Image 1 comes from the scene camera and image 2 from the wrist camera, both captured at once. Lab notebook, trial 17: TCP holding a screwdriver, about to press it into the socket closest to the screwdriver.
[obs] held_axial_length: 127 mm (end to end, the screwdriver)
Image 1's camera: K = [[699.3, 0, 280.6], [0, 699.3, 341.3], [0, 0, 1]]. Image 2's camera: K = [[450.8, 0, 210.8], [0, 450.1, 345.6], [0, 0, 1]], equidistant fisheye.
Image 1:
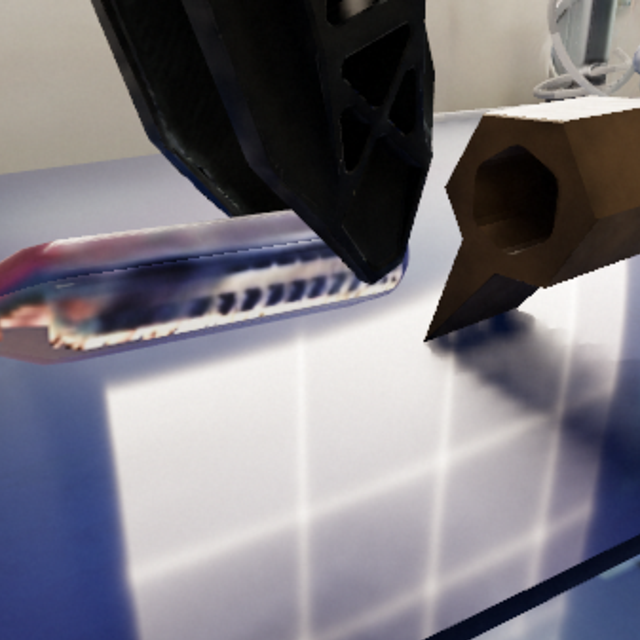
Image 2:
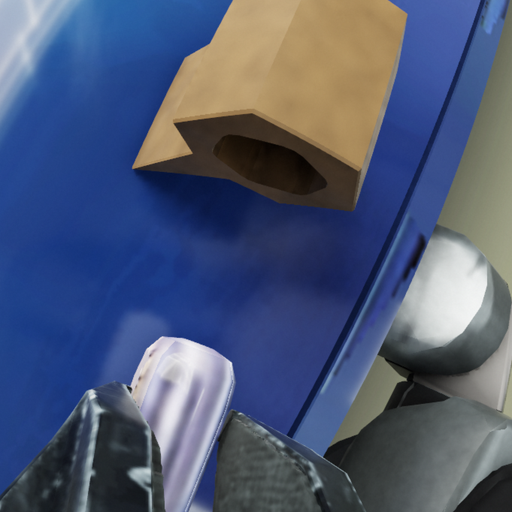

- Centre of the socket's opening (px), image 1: [512, 201]
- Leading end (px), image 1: [388, 248]
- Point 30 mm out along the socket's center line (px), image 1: [402, 229]
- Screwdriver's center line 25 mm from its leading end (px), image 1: [269, 268]
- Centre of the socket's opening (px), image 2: [268, 166]
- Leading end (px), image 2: [198, 344]
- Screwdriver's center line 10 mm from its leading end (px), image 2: [178, 397]
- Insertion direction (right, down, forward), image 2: [0.36, -0.93, -0.04]
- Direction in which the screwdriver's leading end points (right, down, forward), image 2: [0.35, -0.94, 0.03]
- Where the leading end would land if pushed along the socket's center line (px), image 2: [266, 171]
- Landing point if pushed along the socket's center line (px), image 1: [513, 214]
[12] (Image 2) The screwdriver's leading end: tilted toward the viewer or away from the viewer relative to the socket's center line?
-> Away
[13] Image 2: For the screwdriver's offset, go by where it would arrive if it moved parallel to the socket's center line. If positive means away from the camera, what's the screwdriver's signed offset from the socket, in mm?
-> +3 mm
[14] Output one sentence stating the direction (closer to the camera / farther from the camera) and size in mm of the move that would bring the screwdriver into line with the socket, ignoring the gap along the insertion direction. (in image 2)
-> Move it 3 mm closer to the camera.
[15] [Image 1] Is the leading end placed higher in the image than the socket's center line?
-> No
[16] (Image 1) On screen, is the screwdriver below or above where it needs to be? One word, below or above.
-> below
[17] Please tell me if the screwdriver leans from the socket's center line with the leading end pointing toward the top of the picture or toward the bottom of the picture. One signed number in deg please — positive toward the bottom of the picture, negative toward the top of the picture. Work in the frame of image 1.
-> 4
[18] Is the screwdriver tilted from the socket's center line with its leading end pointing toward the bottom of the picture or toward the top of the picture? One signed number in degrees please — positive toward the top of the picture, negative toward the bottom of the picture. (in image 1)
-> -4
